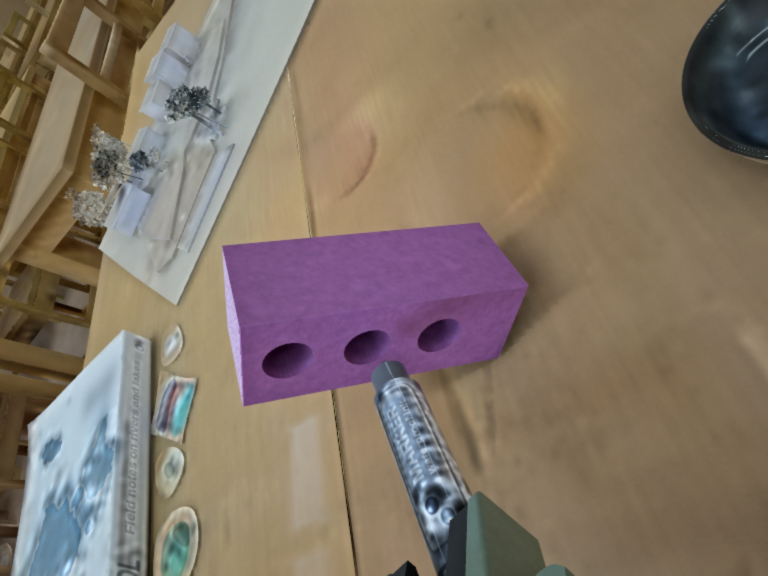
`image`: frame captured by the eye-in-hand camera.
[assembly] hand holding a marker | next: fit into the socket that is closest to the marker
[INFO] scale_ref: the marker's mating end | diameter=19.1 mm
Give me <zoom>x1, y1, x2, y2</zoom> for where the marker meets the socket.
<zoom>280, 316, 540, 576</zoom>
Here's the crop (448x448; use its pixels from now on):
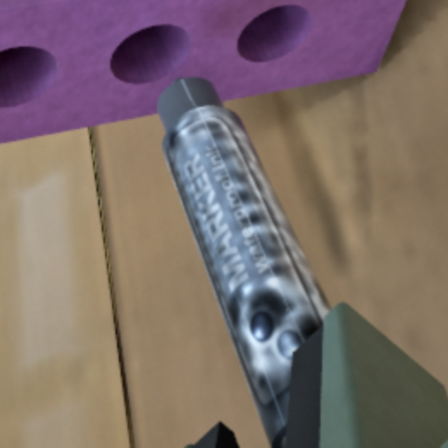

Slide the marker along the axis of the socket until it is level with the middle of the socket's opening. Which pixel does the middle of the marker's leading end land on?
x=164, y=49

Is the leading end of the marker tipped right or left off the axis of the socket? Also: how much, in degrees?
right, 1°

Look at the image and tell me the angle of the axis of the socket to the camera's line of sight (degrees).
52°

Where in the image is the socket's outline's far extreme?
x=161, y=78

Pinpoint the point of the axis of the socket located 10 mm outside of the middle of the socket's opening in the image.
x=164, y=85

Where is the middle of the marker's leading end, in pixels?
x=178, y=80

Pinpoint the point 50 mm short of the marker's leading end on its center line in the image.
x=248, y=246

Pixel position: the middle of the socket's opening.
x=151, y=54

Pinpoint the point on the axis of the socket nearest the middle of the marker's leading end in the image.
x=164, y=86

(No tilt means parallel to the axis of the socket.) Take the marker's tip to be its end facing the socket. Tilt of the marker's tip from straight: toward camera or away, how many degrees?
Away, 9°

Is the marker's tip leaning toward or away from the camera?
It's leaning away from the camera.
